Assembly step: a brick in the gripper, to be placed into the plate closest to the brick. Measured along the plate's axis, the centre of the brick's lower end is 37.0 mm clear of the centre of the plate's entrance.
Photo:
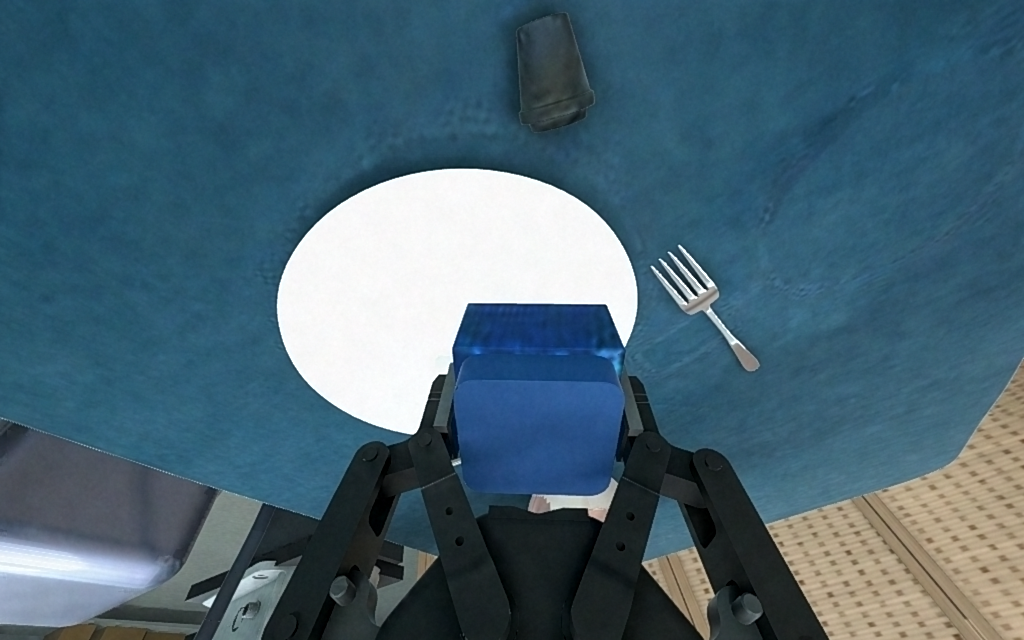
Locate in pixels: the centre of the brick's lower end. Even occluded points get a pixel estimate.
(535, 360)
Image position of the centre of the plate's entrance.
(469, 343)
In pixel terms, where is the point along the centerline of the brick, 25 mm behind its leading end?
(535, 393)
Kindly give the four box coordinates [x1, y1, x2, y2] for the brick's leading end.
[466, 302, 607, 410]
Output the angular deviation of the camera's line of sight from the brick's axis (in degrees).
35
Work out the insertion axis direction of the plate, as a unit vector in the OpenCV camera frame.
[-0.13, -0.65, 0.75]
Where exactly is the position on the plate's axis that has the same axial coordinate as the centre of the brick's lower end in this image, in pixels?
(472, 391)
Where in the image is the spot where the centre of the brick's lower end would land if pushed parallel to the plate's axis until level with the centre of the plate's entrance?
(524, 314)
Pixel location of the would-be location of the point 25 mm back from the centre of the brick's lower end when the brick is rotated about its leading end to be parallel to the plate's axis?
(545, 401)
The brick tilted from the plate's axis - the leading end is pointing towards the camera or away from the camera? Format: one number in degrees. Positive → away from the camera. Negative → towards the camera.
13
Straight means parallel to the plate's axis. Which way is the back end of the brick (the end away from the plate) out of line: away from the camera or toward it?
Toward it
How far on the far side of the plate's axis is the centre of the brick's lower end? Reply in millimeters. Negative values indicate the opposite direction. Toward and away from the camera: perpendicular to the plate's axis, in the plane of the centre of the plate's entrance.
-16.9
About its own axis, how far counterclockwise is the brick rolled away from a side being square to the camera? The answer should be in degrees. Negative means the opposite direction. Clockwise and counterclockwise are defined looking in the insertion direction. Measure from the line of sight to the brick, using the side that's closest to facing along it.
-2
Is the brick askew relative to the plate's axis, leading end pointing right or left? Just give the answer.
Right
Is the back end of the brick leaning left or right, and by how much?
Left, 9°
